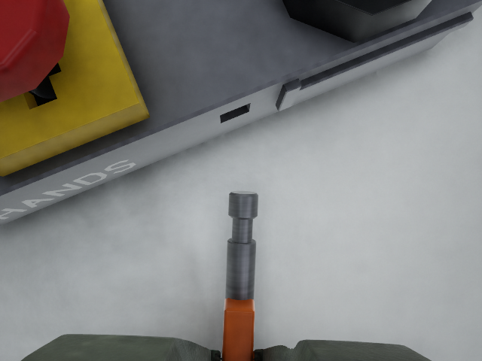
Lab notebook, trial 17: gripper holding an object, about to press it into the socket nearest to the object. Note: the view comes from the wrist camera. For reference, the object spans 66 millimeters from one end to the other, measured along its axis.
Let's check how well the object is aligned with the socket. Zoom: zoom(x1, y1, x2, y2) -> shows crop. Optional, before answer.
zoom(100, 60, 400, 360)
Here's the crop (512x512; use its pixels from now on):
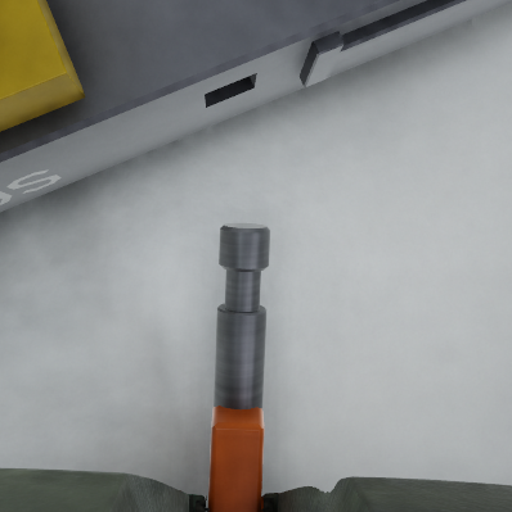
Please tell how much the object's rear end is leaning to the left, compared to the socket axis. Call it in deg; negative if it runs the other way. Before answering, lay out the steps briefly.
Leading end at [245, 225]
30 mm back along its center line: [237, 408]
If it were straight, that would be at [320, 403]
The difference has a component of 81.1 px to the left
At about 6.3 px/mm, that's 81.1 / 6.3 = 12.9 mm
Its rear end leans asin(12.9 / 30) = 25° that way, so its leading end points to the right
Answer: 25
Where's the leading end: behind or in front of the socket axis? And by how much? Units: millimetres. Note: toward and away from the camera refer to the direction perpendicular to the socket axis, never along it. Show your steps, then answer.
Leading end at [245, 225], socket at [230, 90]
Gap along the axis ≈ 22.8 mm
Pushed straight in, it lands at [190, 94]
Its miss has a component of 12.0 px toward the viewer
Scale that way ≈ 1.43 px/mm
Offset = 12.0 / 1.43 = 8.4 mm
Answer: 8.4 mm in front
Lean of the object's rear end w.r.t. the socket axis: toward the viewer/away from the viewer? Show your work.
If it were straight, the object would be seen about 87° from end-on
It's seen about 97° from end-on
Its rear end leans 97 - 87 = 10° away from the viewer, so its leading end points toward the viewer
Answer: Away
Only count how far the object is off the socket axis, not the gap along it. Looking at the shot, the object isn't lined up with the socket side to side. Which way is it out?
Left
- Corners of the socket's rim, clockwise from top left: [204, 94], [256, 72], [254, 87], [205, 107]
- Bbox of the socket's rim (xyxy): [204, 72, 256, 107]
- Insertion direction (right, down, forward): [-0.39, -0.92, 0.07]
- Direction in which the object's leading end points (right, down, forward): [0.04, -0.99, -0.09]
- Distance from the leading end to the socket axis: 10.6 mm
